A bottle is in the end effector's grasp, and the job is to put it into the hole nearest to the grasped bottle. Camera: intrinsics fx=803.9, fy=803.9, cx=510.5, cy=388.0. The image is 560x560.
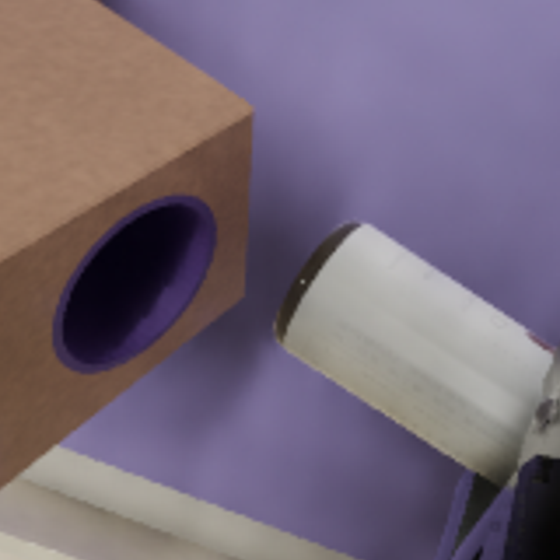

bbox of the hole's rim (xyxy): [62, 204, 209, 364]

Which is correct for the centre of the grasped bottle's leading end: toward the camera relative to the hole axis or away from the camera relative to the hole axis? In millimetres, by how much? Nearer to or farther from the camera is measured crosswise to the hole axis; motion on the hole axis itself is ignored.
away, 11.3 mm

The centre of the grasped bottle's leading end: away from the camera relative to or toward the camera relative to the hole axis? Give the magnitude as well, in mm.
away, 11.3 mm
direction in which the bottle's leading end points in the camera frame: [-0.83, -0.55, -0.06]
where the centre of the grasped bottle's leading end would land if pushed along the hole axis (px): (235, 224)
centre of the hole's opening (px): (141, 286)
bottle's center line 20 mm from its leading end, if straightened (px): (415, 347)
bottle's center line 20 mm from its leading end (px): (418, 347)

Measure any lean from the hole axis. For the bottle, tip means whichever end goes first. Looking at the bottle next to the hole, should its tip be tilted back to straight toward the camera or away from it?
Its tip should be tilted back away from the camera.
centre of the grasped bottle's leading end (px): (313, 277)
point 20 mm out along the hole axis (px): (251, 363)
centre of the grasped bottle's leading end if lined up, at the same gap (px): (227, 346)
